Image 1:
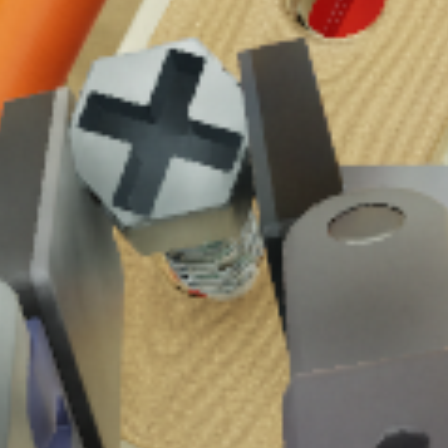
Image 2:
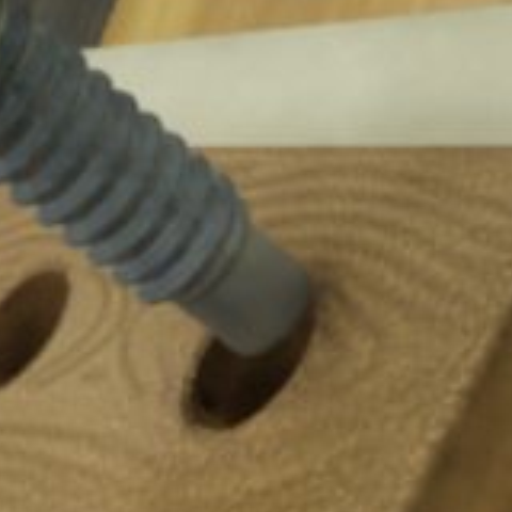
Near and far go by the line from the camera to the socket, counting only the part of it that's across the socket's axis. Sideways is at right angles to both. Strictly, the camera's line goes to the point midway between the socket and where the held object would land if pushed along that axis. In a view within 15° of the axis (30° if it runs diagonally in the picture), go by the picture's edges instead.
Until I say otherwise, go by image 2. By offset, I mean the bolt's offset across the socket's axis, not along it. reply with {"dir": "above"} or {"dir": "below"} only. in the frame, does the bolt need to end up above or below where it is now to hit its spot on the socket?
{"dir": "below"}
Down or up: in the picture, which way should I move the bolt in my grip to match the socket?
down
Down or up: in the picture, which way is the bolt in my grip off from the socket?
up
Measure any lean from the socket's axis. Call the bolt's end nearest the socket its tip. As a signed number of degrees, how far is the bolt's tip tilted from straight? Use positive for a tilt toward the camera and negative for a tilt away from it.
+4°
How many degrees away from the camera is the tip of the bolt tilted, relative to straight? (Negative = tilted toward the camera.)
-4°
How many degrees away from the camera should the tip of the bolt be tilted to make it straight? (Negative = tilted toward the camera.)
4°
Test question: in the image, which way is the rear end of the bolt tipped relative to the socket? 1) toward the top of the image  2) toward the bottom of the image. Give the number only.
1
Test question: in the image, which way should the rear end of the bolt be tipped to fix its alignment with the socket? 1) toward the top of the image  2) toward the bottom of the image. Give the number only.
2
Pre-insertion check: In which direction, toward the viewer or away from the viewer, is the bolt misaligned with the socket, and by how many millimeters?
Toward the viewer, 1.0 mm
